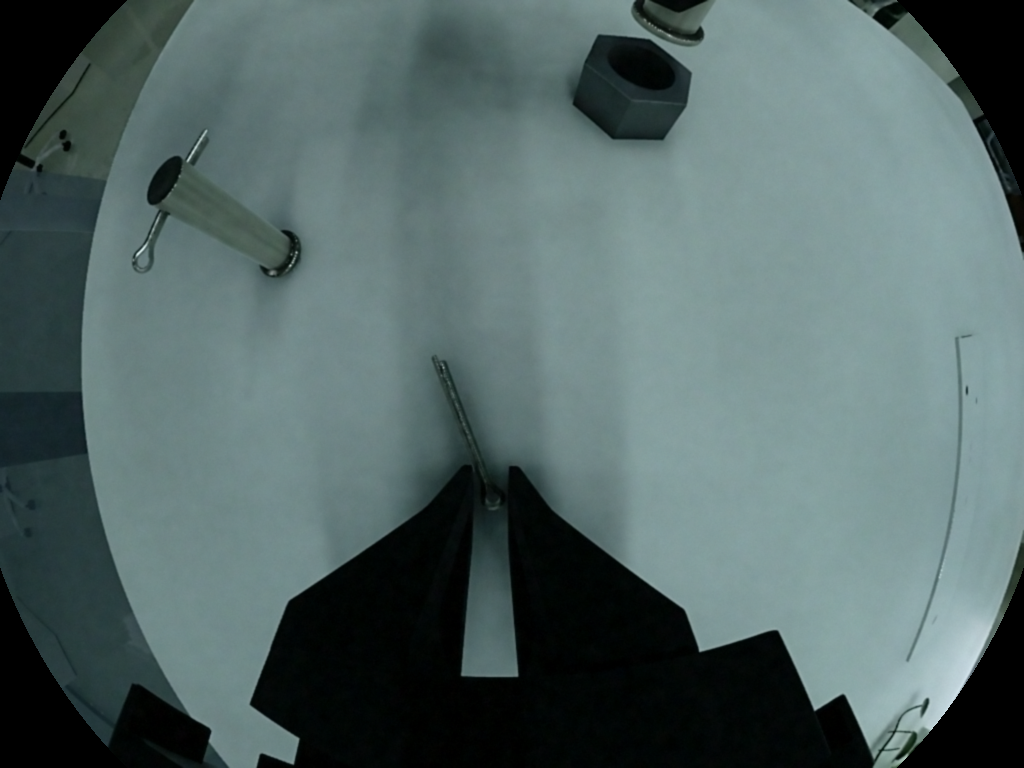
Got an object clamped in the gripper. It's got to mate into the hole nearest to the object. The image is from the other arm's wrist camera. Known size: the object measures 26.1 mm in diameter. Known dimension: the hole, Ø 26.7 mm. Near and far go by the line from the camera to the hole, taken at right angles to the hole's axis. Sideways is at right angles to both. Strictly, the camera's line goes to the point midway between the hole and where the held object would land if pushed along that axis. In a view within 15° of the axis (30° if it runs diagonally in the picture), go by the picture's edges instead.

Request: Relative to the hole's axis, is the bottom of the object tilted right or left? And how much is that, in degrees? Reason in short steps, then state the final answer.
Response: Bottom at (666,24)
10 mm back along its center line: (677,4)
If it were straight, that would be at (676,3)
The difference has a component of 1.0 px right
At about 3.15 px/mm, that's 1.0 / 3.15 = 0.3 mm
Its tail end leans asin(0.3 / 10) = 2° that way, so its bottom points left
Answer: 2° left
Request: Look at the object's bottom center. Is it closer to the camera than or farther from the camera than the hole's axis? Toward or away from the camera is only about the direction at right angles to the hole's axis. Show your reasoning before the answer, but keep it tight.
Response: Bottom at (666,24), hole at (642,65)
Gap along the axis ≈ 20.6 mm
Pushed straight in, it lands at (648,61)
Its miss has a component of 6.5 px farther from the camera
Scale that way ≈ 1.35 px/mm
Offset = 6.5 / 1.35 = 4.8 mm
Answer: Farther
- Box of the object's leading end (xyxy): [630, 3, 701, 47]
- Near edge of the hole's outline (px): (633,83)
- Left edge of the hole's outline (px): (608,51)
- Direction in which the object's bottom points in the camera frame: [-0.07, 0.00, 1.00]
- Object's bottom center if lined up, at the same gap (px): (660,27)
